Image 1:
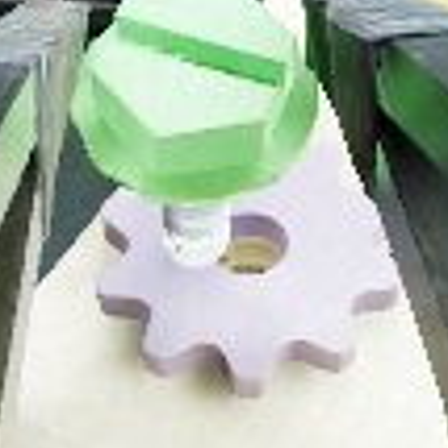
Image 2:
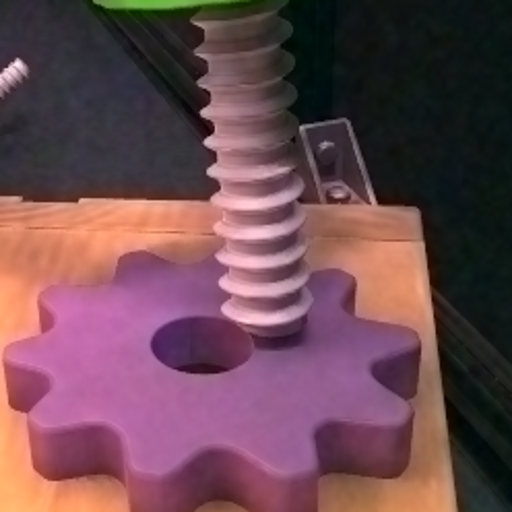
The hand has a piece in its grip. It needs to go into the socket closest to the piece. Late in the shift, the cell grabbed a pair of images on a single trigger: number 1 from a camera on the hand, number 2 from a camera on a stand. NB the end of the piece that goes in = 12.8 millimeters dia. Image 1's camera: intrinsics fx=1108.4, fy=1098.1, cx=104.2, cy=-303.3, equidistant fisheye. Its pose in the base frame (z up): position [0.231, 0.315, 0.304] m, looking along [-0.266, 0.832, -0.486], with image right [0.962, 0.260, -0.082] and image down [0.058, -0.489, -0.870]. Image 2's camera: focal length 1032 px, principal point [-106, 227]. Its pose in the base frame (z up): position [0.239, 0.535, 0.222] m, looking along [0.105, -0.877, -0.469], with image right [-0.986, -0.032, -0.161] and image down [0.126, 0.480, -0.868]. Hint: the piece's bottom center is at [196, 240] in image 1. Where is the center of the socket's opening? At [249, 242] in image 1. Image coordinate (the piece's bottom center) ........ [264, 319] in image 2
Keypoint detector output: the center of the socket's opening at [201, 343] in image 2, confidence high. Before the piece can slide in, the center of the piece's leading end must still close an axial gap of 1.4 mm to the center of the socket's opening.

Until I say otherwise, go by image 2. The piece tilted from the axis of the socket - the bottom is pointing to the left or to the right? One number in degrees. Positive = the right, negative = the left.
+5
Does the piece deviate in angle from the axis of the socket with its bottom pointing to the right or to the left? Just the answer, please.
right
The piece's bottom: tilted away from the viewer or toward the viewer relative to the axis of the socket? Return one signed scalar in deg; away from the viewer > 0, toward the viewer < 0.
-7
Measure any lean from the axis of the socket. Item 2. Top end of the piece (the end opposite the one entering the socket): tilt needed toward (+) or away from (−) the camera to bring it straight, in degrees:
7°
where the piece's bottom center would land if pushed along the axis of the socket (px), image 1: [196, 244]
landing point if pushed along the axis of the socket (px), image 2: [264, 328]
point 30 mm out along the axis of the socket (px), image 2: [196, 143]
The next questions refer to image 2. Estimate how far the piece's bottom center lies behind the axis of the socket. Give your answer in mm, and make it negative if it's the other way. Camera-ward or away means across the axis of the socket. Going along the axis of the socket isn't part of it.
+4
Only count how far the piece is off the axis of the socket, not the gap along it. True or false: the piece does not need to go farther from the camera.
True
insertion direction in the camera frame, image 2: [0.16, 0.87, 0.47]
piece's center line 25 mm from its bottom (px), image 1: [196, 176]
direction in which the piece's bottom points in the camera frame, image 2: [0.20, 0.92, 0.34]
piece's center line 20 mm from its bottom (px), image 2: [252, 182]
